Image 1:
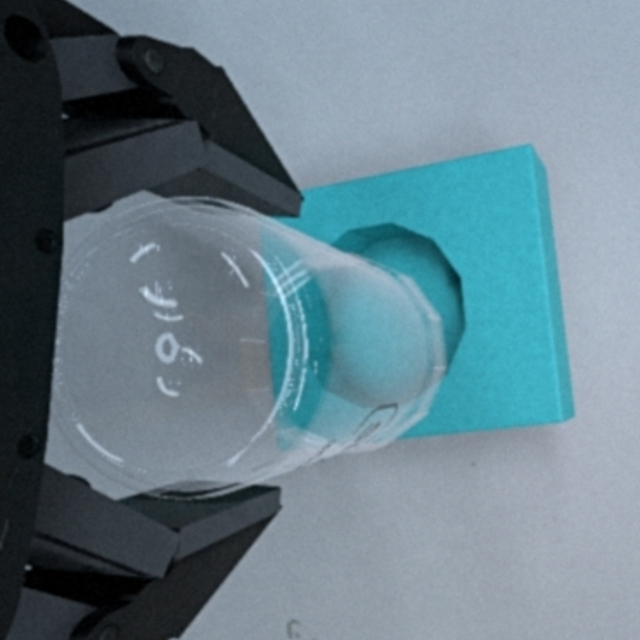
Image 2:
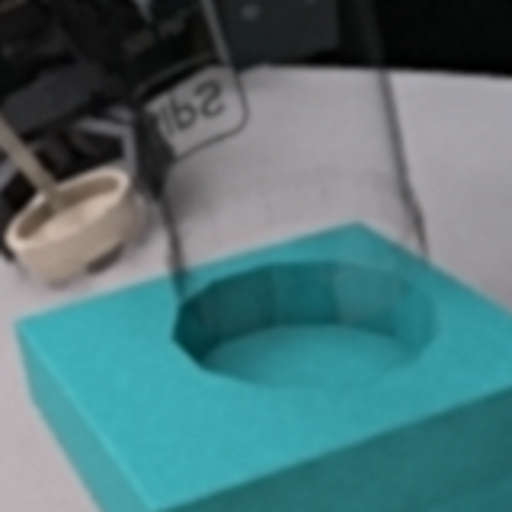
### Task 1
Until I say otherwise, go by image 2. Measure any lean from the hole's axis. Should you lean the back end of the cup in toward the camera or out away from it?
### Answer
away
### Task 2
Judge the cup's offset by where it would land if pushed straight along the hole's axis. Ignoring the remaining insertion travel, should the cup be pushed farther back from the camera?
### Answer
No.
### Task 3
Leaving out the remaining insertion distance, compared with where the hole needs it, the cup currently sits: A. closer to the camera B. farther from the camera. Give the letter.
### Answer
B
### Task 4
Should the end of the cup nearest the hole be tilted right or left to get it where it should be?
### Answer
left
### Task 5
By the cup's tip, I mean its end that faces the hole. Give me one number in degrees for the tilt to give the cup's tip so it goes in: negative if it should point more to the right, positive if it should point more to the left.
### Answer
+7°
